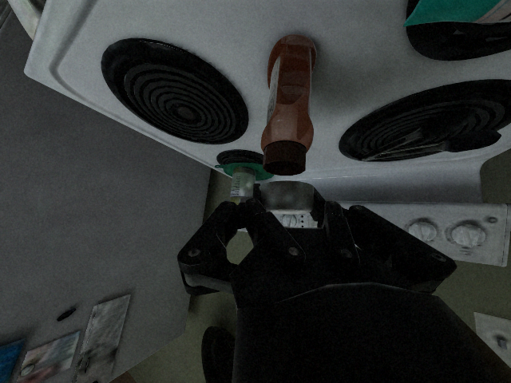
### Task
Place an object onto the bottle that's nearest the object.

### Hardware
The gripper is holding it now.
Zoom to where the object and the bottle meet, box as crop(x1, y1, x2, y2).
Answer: crop(220, 120, 330, 230)
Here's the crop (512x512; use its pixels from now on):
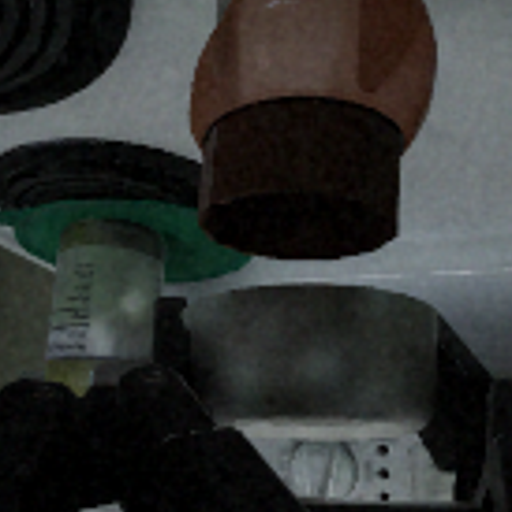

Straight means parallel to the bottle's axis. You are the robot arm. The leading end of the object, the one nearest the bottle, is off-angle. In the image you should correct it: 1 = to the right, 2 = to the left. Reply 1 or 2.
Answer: 1

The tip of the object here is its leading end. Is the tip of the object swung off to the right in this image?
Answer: No.

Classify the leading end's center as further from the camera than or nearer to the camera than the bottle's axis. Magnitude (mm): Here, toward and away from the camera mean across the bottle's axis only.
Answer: Hard to tell from this view: probably between 17 mm nearer and 6 mm nearer. A closer look or another angle would help.

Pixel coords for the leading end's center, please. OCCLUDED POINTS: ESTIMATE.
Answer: [304, 319]

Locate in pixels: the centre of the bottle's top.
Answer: [296, 230]

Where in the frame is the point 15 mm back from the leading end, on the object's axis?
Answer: [304, 387]

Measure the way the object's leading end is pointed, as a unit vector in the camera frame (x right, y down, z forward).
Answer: [0.05, -0.97, 0.23]

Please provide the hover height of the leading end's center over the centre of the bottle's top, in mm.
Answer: 25

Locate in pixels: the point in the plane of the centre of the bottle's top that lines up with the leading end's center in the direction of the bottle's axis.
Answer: [311, 213]
